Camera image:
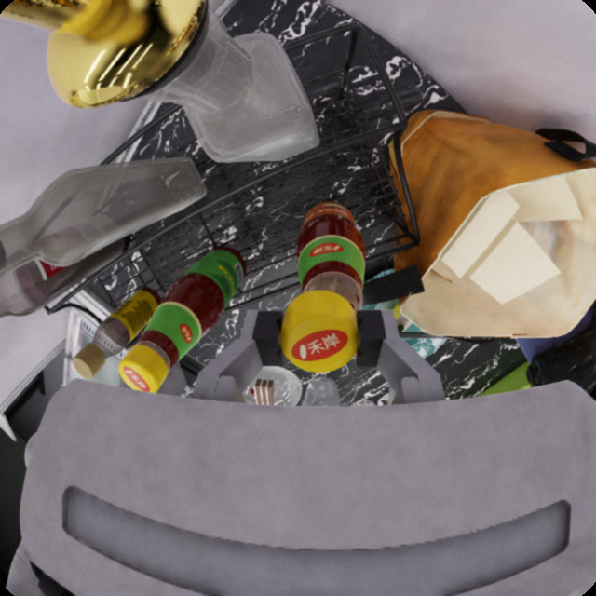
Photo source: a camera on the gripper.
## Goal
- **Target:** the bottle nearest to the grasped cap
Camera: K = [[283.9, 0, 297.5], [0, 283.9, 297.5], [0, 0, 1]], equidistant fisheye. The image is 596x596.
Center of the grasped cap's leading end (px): (319, 321)
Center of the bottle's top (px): (333, 319)
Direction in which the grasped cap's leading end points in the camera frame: [0.08, -0.47, 0.88]
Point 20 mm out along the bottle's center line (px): (333, 347)
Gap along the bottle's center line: 2.7 mm
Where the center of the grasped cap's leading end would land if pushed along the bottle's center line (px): (320, 318)
